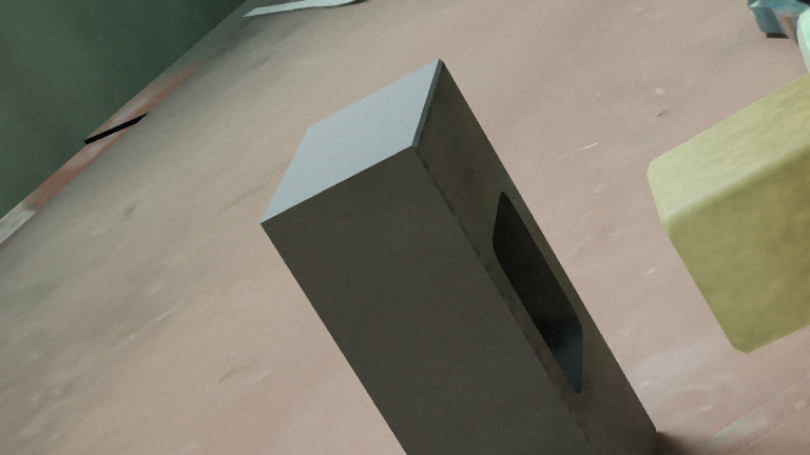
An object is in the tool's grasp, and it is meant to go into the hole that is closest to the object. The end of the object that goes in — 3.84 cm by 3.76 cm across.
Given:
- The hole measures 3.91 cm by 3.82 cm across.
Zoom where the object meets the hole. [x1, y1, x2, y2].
[390, 35, 810, 455]
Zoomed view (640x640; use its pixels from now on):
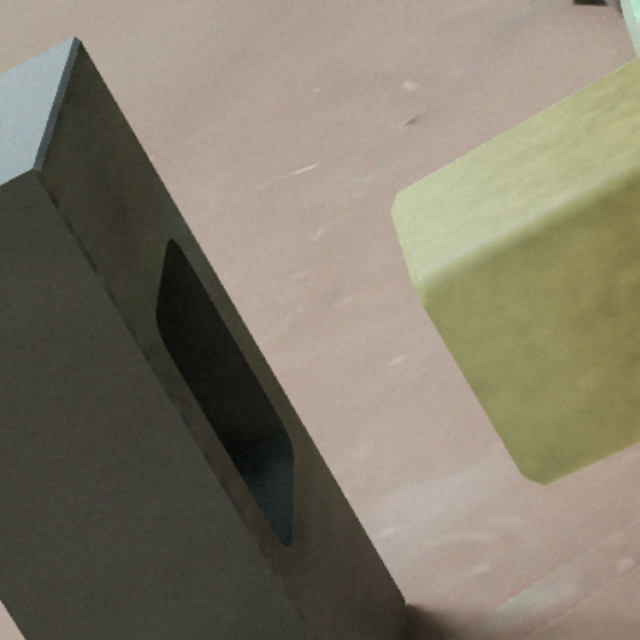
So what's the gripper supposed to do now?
Swing the object's rear end 2° toward the bottom of the picture and 3° to the near side, pivoting on its leading end. Roll it 4° clockwise, as seen from its rear end. Move the object 7.9 mm toward the top of the picture and 12.0 mm to the near side. Then slide it straight in.
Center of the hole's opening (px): (228, 388)
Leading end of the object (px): (454, 344)
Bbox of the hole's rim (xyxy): [153, 227, 294, 561]
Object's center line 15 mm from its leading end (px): (549, 295)
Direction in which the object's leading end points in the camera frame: [-0.86, 0.46, 0.22]
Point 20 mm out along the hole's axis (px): (355, 328)
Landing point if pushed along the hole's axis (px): (268, 430)
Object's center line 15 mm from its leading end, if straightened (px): (551, 299)
